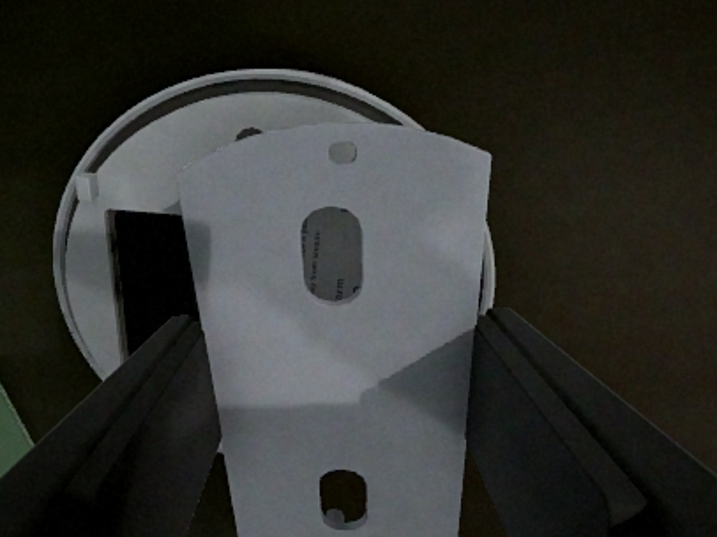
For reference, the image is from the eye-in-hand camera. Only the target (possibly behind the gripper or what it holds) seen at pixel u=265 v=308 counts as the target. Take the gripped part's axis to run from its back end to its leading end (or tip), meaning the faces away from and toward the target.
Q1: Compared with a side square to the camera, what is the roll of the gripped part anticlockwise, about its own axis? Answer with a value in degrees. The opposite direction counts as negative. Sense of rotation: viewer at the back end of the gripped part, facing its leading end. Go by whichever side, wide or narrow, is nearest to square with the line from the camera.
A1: -2.2
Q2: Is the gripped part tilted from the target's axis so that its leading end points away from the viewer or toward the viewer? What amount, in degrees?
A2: away, 0.5°
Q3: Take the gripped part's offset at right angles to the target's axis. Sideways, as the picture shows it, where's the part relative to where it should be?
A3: Too far right
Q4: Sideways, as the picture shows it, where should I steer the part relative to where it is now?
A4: Further left
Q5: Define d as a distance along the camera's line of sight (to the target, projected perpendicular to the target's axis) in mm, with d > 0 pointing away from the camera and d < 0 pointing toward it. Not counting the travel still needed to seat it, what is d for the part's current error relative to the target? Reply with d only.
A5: -3.0
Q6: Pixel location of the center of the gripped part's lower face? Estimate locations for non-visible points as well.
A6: [337, 373]
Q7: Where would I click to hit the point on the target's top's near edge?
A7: [279, 94]
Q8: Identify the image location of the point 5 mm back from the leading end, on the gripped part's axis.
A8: [338, 393]
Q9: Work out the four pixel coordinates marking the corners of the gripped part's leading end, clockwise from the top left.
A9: [328, 174], [355, 174], [344, 516], [324, 515]
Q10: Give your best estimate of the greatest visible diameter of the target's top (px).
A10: 416 px
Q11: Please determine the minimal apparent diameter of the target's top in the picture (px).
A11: 358 px
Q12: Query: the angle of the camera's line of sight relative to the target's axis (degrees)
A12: 32.3°
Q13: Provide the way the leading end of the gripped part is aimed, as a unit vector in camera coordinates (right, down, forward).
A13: [0.08, -0.39, 0.92]
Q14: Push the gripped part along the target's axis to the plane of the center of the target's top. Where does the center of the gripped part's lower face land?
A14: [335, 304]
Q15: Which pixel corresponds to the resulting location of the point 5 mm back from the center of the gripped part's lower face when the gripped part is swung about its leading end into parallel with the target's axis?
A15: [338, 393]
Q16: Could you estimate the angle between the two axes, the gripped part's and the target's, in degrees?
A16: 0.6°
